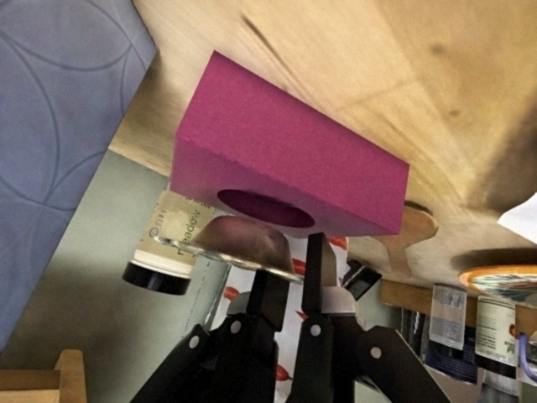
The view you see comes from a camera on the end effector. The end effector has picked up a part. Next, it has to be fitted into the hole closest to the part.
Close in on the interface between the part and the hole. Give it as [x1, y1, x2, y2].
[150, 70, 380, 300]
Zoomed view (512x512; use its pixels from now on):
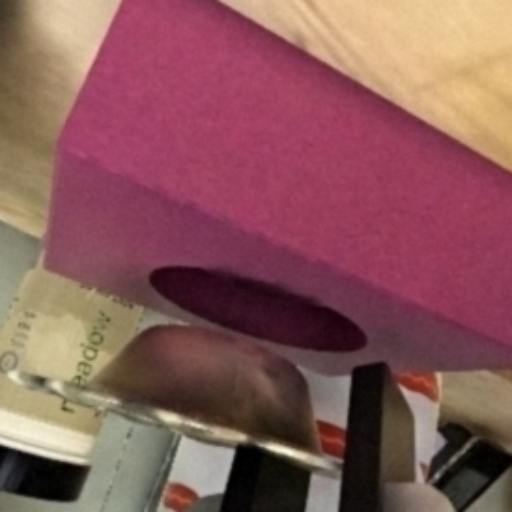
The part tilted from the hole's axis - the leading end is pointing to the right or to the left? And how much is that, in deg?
Left, 1°
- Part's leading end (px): (226, 347)
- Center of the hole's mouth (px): (256, 314)
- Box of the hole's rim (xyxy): [148, 266, 366, 352]
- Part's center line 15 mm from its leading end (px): (209, 403)
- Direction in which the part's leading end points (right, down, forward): [0.27, -0.92, 0.29]
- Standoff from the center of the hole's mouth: 11.5 mm
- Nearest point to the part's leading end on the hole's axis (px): (243, 354)
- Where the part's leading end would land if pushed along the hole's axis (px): (240, 306)
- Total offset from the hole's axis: 5.5 mm
